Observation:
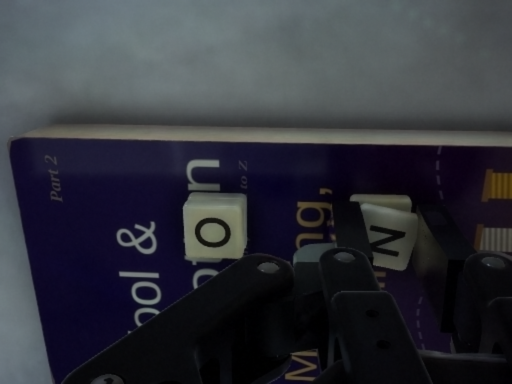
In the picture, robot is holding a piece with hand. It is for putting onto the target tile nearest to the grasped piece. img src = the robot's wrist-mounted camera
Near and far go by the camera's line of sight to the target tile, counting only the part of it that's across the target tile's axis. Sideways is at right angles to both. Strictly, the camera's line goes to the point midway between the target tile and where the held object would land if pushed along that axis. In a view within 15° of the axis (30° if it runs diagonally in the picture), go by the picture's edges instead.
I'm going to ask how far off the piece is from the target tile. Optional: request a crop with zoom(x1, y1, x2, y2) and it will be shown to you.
zoom(300, 150, 450, 300)
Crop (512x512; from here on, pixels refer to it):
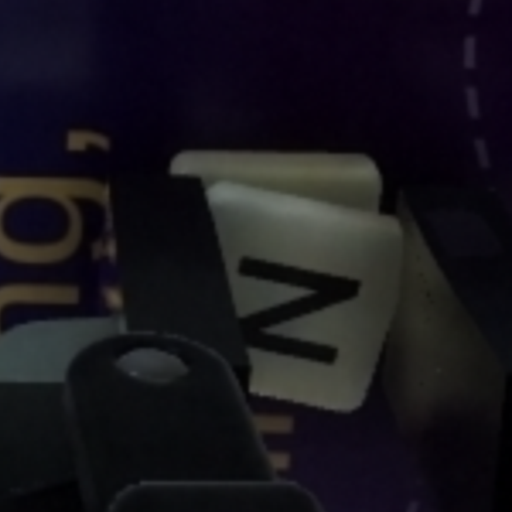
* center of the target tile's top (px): (271, 262)
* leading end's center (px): (282, 288)
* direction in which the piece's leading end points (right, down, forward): [0.09, -0.38, 0.92]
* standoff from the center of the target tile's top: 1 mm
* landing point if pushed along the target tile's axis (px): (280, 283)
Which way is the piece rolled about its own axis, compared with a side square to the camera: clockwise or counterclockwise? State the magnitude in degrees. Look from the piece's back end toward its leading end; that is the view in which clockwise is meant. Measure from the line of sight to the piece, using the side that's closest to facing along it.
clockwise, 30°
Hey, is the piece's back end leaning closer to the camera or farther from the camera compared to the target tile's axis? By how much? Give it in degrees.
0°
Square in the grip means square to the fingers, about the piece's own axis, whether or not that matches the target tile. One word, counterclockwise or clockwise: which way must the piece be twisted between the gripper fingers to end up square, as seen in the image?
counterclockwise
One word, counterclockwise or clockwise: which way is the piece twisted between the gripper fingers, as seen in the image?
clockwise
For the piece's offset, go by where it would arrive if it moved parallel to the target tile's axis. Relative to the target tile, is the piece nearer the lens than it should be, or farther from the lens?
Farther
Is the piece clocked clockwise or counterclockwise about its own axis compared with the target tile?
clockwise
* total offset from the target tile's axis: 2 mm
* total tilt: 1°
